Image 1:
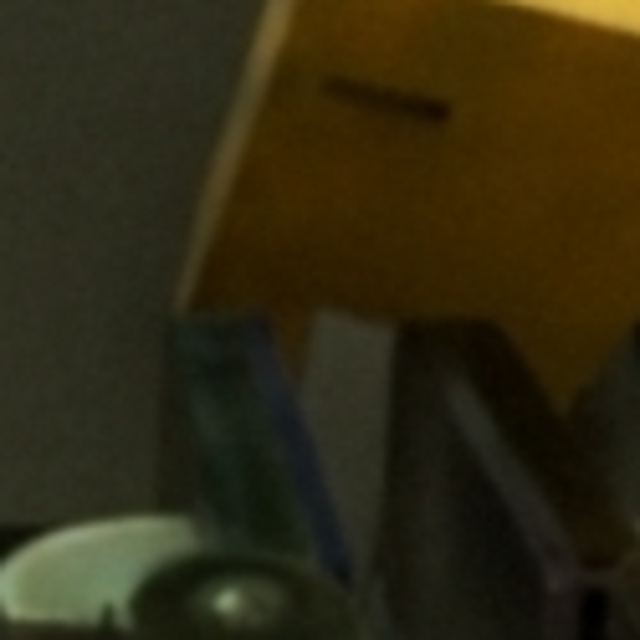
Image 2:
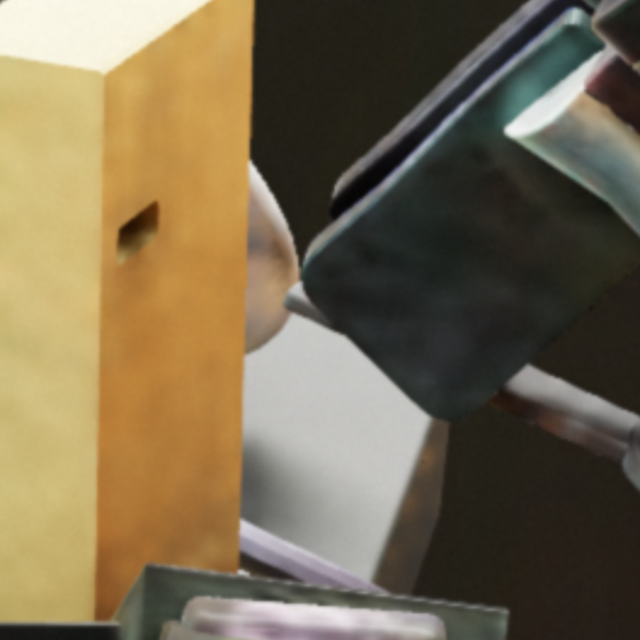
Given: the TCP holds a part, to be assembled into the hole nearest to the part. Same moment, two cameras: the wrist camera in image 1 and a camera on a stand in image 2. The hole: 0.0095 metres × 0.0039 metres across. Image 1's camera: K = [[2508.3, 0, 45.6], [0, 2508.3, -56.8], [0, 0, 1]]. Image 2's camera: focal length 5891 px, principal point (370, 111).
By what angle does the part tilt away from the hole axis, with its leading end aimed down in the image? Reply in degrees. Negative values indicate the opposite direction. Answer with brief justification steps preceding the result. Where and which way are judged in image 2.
Leading end at (297, 286)
30 mm back along its center line: (585, 419)
If it were straight, that would be at (599, 339)
The difference has a component of 81.8 px down in the image
At about 10.86 px/mm, that's 81.8 / 10.86 = 7.5 mm
Its back end leans asin(7.5 / 30) = 14° that way, so its leading end points up in the image
Answer: -14

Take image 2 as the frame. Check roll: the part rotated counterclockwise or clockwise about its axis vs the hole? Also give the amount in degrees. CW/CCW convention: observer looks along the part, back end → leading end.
Clockwise, 2 degrees

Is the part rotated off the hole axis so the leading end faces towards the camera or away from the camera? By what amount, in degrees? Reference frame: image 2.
Towards, 8 degrees

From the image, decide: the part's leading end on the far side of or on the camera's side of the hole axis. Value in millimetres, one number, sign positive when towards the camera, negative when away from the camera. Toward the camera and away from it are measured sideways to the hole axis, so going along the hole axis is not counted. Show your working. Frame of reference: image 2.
Image 2: leading end at (297, 286), hole at (138, 232)
Image 1: leading end at (366, 319), hole at (385, 99)
Let g be the gap along the axis, d the offset away from image 2's camera, and s the offset downward in image 2
s ≈ 2.3 mm
In image 2 it looks 15.6 mm out along the axis: 0.93 g + 0.38 d = 15.6
In image 1 it looks 1.6 mm across the axis (right is positive): 0.87 d - 0.49 s = 1.6
Solving: g = 15.5 mm, d = 3.1 mm
Answer: -3.1
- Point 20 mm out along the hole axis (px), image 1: (336, 355)
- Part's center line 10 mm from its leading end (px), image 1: (338, 460)
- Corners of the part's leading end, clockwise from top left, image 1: (309, 308), (314, 306), (424, 331), (418, 333)
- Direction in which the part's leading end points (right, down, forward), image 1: [0.22, -0.95, 0.21]
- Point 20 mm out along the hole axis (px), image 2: (334, 266)
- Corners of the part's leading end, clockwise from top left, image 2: (286, 288), (316, 263), (309, 283), (279, 308)
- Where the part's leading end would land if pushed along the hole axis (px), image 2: (146, 259)
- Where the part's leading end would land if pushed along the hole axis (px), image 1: (402, 125)
